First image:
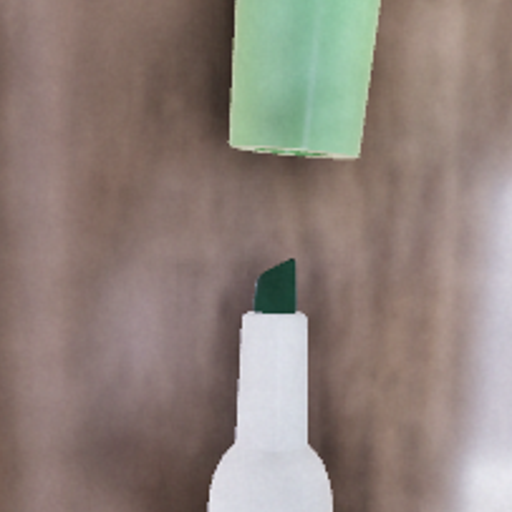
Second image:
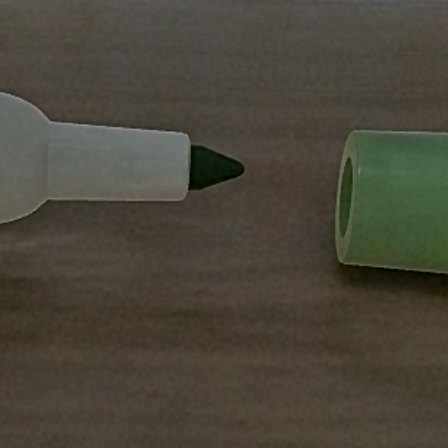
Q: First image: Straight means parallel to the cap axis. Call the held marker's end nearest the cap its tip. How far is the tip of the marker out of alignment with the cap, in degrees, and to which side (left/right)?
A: 4 degrees, left

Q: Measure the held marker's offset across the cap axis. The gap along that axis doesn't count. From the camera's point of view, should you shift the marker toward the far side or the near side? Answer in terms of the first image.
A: The far side
